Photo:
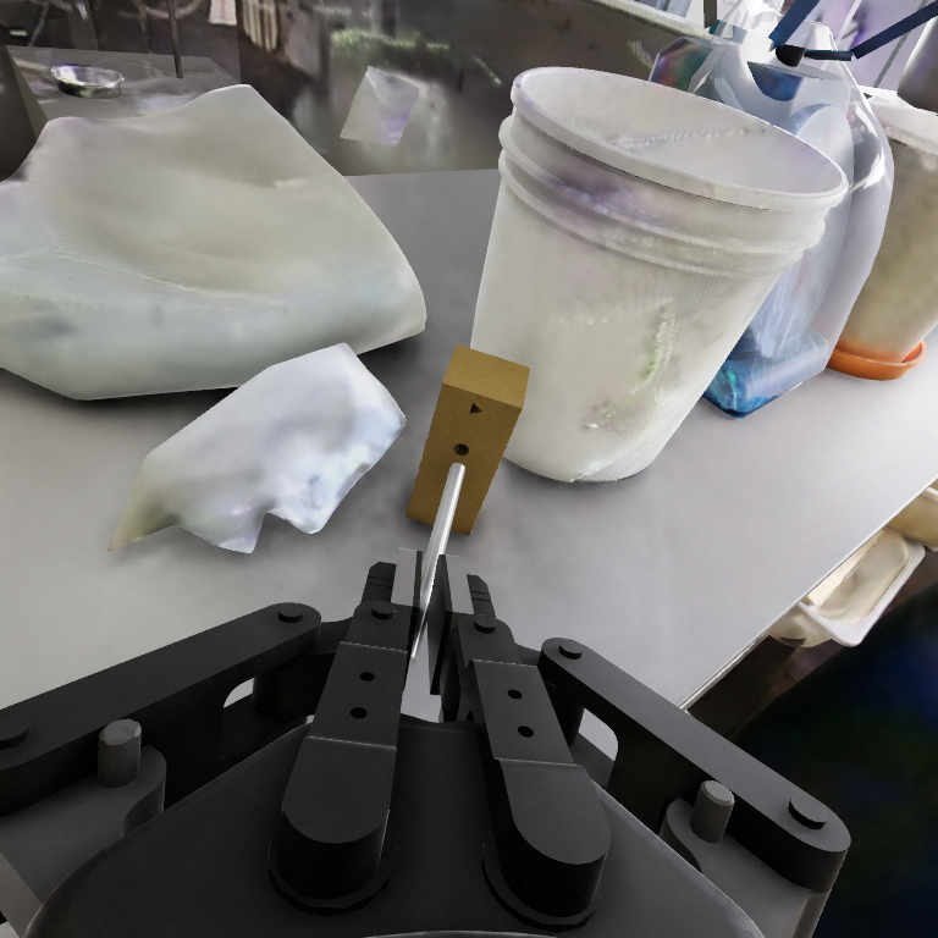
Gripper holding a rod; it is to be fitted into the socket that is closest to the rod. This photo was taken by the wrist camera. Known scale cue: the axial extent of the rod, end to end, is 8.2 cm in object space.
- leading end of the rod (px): [457, 468]
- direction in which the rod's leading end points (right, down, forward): [0.16, -0.65, 0.74]
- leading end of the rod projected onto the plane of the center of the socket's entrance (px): [465, 442]
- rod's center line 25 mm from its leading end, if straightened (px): [444, 515]
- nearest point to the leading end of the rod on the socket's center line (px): [453, 476]
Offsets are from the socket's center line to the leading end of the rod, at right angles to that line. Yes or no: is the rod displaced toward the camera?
Yes
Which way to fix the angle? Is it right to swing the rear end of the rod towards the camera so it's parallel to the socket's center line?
no
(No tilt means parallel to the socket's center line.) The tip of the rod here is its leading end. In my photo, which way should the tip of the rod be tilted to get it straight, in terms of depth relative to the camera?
Toward the camera
